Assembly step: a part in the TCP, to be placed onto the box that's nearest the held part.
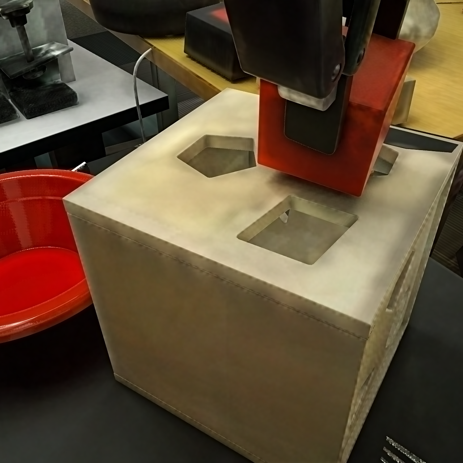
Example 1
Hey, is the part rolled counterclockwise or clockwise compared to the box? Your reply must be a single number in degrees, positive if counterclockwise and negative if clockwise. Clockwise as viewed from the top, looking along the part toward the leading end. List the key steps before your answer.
Across its leading end, its midline runs from [275, 131] to [375, 162]
Matched to the box, that would run from [278, 128] to [373, 166]
So it's rolled about 6° counterclockwise
So: 6
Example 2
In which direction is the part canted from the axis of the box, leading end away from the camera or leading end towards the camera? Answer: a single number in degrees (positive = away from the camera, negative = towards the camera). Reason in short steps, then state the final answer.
If it were straight, the part would be seen about 61° from end-on
It's seen about 46° from end-on
Its top leans 61 - 46 = 15° towards the camera, so its leading end points away from the camera
So: 15
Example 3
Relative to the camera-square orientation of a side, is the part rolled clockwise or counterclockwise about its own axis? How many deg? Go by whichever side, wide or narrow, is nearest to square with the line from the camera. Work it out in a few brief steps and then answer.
Across its leading end, its midline runs from [275, 131] to [375, 162]
Square to the camera, that would run from [272, 138] to [377, 154]
So it's rolled about 12° clockwise
So: Clockwise, 12°
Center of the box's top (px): [276, 167]
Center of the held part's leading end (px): [324, 146]
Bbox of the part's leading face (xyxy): [256, 102, 388, 198]
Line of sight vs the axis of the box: 58°
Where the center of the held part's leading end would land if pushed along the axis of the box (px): [321, 167]
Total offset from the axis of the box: 21.3 mm
